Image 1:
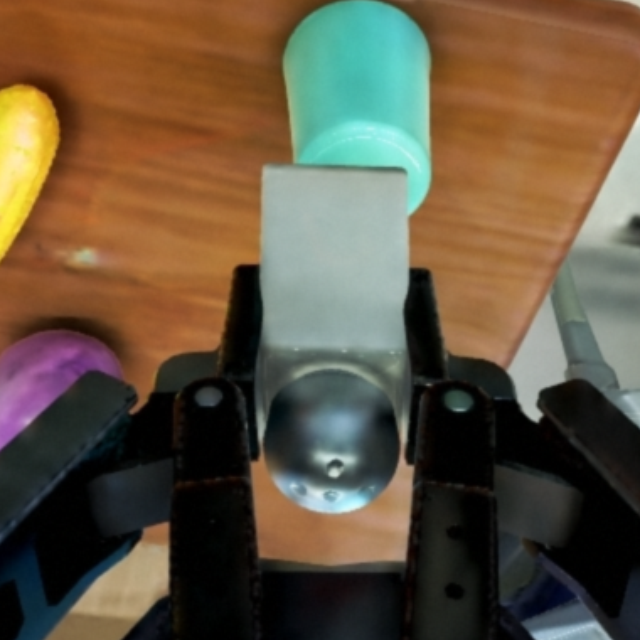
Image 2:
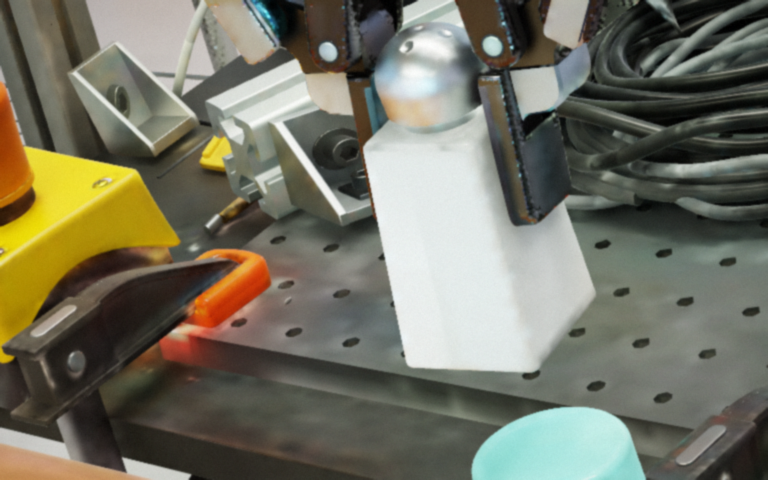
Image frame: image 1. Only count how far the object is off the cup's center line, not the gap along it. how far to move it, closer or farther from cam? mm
farther, 8.4 mm
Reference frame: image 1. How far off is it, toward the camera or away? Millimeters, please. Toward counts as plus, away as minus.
+8.4 mm
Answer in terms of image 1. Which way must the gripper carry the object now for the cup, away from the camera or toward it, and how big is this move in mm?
Away from the camera, 8.4 mm.
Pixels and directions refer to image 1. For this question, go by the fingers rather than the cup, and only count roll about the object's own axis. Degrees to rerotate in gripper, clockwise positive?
-2°
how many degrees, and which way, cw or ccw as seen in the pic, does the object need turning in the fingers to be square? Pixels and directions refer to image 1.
2° ccw
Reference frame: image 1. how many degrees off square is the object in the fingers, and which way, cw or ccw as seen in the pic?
2° cw
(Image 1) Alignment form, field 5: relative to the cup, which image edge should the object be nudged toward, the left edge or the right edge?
Right edge
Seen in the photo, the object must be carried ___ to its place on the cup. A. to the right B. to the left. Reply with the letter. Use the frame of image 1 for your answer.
A
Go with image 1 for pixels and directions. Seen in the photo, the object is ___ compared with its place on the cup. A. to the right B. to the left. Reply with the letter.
B
